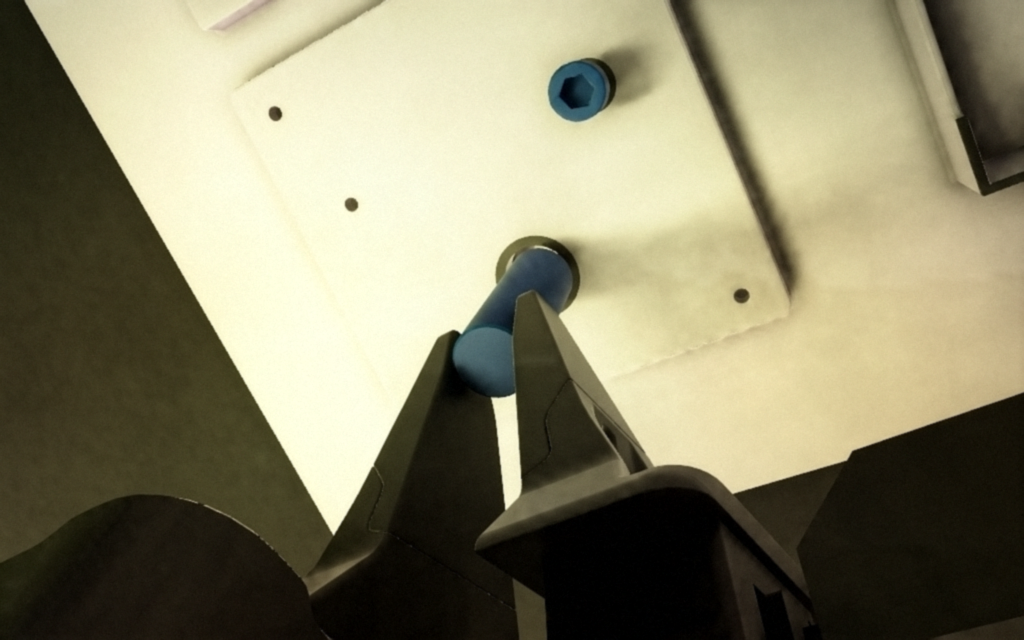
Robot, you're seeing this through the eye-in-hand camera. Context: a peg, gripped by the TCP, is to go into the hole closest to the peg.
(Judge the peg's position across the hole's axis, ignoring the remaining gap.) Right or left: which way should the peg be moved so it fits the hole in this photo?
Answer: left

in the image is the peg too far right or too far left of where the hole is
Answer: too far right

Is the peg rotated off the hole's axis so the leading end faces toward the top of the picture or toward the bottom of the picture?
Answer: up

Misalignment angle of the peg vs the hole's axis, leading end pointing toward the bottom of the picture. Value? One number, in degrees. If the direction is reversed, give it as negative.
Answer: -3.8

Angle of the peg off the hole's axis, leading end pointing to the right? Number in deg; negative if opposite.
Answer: 0.8

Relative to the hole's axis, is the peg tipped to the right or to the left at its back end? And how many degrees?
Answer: left, 0.8°

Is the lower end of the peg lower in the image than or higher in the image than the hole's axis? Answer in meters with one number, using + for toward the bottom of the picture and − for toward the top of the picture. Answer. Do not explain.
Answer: -0.0018

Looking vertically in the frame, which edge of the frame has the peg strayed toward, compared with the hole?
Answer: The top edge
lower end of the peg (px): (541, 278)
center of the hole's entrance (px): (537, 277)
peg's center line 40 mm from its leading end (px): (502, 343)
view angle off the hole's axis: 19.5°
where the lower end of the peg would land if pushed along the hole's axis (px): (545, 271)
